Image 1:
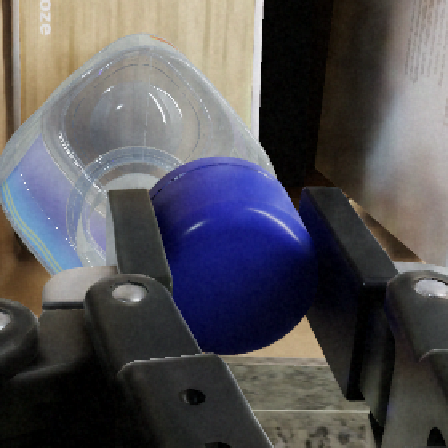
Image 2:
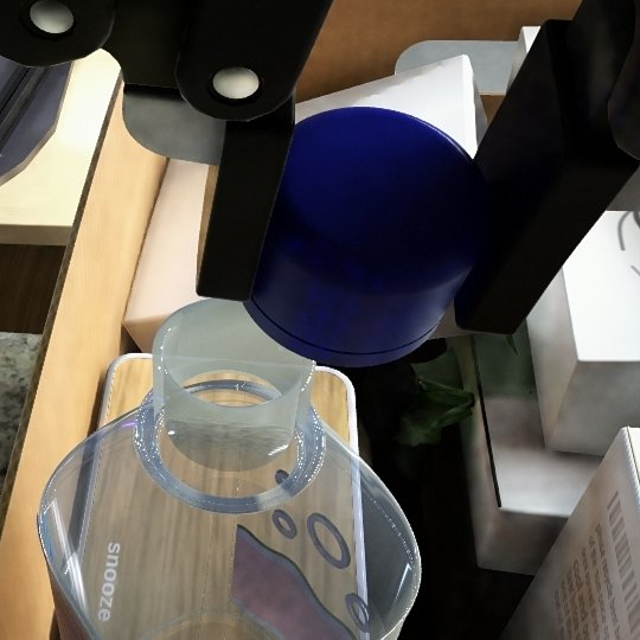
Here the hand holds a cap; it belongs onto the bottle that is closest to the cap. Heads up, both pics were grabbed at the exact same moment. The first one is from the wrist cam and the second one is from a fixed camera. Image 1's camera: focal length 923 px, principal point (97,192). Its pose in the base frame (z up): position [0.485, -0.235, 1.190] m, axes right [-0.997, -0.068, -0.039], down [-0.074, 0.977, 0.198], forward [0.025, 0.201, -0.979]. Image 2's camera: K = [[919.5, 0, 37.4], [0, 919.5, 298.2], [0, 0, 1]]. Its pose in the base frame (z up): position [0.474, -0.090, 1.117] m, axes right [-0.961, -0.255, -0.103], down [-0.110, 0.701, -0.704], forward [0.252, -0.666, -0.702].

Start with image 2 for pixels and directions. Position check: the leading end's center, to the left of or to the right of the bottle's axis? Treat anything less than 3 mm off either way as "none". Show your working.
Leading end at (338,276), bottle at (233,351)
Gap along the axis ≈ 12.5 mm
Pushed straight on, it lands at (328,333)
Its miss has a component of 92.2 px to the right
Scale that way ≈ 6.58 px/mm
Offset = 92.2 / 6.58 = 14.0 mm
Answer: right
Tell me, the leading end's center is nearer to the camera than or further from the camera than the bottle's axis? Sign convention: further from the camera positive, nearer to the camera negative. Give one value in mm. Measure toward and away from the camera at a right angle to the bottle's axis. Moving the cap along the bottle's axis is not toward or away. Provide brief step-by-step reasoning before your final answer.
Image 2: leading end at (338,276), bottle at (233,351)
Image 1: leading end at (214,229), bottle at (137,239)
Let g be the gap along the axis, d the offset away from image 2's camera, and s the offset to the right in image 2
s ≈ 14.0 mm
In image 2 it looks 12.4 mm out along the axis: 0.66 g + 0.75 d - 0.05 s = 12.4
In image 1 it looks -1.7 mm out along the axis: 0.25 g - 0.96 d + 0.1 s = -1.7
Solving: g = 12.5 mm, d = 6.5 mm
Answer: 6.5
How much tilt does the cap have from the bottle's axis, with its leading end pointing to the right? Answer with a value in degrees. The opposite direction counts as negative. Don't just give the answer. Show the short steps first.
Leading end at (338,276)
20 mm back along its center line: (372,192)
If it were straight, that would be at (357,167)
The difference has a component of 17.5 px to the right
At about 8.04 px/mm, that's 17.5 / 8.04 = 2.2 mm
Its rear end leans asin(2.2 / 20) = 6° that way, so its leading end points to the left
Answer: -6
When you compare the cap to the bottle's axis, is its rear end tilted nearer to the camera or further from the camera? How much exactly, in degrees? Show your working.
If it were straight, the cap would be seen about 47° from end-on
It's seen about 35° from end-on
Its rear end leans 47 - 35 = 12° nearer to the camera, so its leading end points further from the camera
Answer: nearer, 12°
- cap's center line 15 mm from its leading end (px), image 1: (228,268)
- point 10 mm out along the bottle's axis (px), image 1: (137,252)
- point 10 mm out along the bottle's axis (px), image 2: (236,307)
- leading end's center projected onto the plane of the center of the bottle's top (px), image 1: (208,215)
